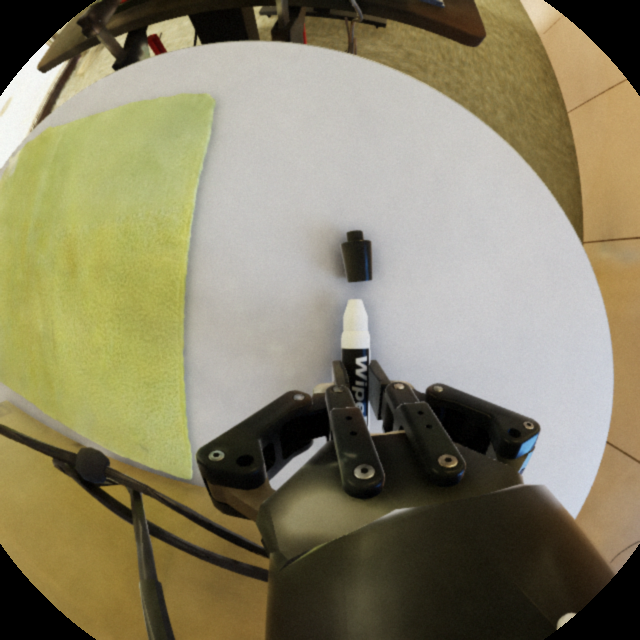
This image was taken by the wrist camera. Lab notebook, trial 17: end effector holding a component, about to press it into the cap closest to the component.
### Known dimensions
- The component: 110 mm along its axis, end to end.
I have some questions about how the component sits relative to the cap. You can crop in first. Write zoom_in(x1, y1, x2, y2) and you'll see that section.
zoom_in(280, 260, 400, 380)
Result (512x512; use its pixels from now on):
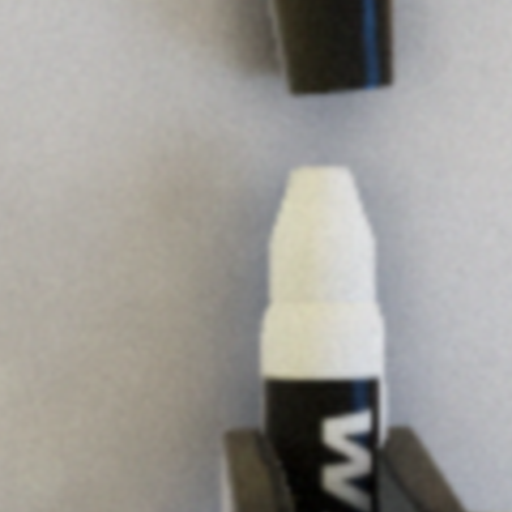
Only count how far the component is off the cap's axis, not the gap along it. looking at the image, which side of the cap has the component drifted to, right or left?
left
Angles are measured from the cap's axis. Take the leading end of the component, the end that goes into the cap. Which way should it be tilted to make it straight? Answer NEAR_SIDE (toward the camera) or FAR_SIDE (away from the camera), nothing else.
NEAR_SIDE
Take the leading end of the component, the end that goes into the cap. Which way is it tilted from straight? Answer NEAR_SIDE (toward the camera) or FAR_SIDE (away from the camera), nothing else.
FAR_SIDE
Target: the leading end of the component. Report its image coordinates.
[321, 170]
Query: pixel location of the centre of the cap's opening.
[341, 88]
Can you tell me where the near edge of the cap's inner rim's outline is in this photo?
[342, 89]
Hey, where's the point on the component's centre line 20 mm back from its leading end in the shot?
[322, 312]
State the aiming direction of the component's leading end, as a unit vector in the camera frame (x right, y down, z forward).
[-0.01, -1.00, 0.02]
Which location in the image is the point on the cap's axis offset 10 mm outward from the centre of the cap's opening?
[348, 158]
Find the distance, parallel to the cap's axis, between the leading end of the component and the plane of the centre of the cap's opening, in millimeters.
11.1 mm
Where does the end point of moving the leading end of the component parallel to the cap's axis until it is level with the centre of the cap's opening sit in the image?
[313, 91]
